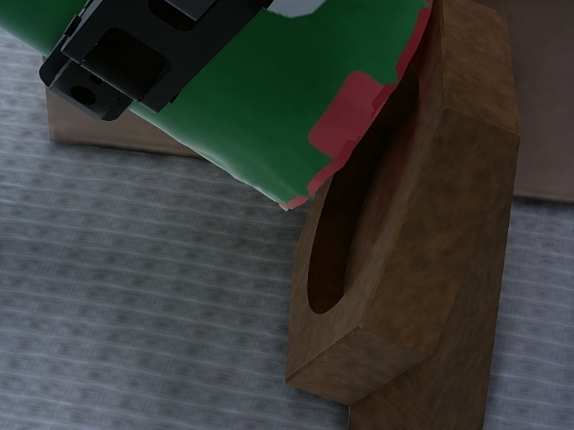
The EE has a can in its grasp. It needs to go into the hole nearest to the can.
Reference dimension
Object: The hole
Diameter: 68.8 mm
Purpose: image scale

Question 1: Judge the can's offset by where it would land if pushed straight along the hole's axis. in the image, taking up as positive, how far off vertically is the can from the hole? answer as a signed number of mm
+20 mm
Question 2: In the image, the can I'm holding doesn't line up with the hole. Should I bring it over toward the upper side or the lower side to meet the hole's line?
lower
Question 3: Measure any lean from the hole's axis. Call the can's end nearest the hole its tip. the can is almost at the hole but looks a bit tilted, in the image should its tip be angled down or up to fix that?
its tip should be angled up.
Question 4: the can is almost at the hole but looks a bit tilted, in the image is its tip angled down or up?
its tip is angled down.
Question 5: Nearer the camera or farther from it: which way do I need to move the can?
Nearer the camera.
